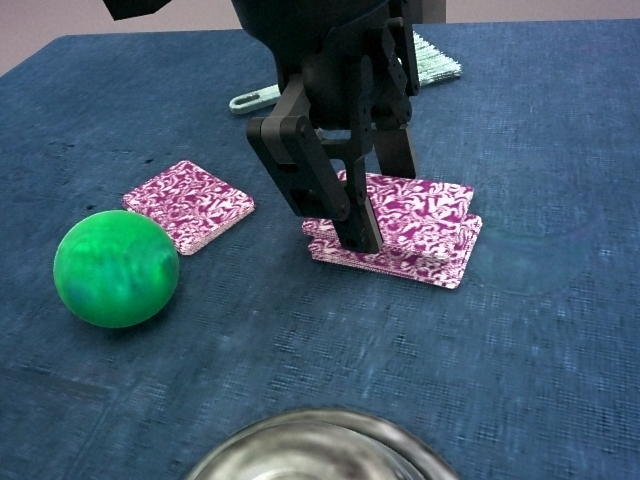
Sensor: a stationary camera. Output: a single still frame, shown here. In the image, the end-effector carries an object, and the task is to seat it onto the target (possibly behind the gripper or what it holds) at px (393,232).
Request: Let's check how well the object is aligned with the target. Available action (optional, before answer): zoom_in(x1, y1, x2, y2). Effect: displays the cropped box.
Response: zoom_in(280, 130, 620, 470)
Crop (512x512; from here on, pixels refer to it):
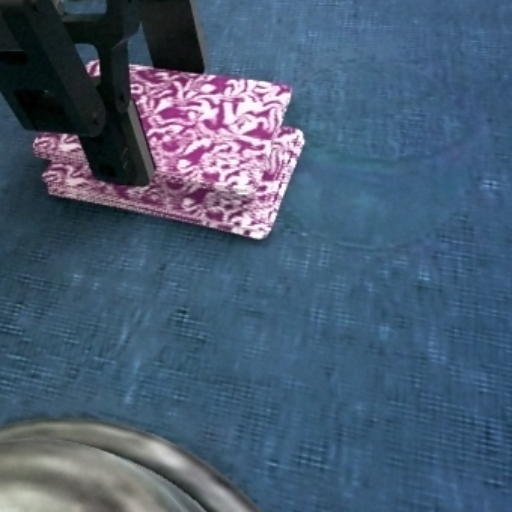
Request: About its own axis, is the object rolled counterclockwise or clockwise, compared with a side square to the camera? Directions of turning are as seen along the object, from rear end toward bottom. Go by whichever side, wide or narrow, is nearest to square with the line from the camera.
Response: Clockwise
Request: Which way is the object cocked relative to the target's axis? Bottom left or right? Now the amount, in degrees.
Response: Right, 2 degrees
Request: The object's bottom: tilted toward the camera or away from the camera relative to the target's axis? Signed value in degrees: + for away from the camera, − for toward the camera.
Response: 0
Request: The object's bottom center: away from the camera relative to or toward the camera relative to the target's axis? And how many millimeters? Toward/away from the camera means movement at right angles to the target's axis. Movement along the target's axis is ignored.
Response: Away, 5 mm
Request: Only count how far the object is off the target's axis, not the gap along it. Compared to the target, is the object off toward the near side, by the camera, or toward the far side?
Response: Toward the far side, 5 mm.
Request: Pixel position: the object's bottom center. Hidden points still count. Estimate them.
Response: (162, 125)
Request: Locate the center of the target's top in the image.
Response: (170, 155)
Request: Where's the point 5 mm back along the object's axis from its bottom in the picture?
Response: (161, 115)
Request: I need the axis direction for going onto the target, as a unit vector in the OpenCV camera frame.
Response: [0.16, 0.71, 0.68]
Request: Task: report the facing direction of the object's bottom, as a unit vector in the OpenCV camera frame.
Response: [0.19, 0.71, 0.68]
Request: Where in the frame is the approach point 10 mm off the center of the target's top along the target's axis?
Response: (169, 136)
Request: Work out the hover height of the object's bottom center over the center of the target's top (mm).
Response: 11 mm
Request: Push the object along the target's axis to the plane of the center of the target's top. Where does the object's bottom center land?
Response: (164, 146)
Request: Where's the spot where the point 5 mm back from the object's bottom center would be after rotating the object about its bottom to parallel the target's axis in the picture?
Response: (161, 115)
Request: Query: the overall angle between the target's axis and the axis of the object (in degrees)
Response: 2 degrees
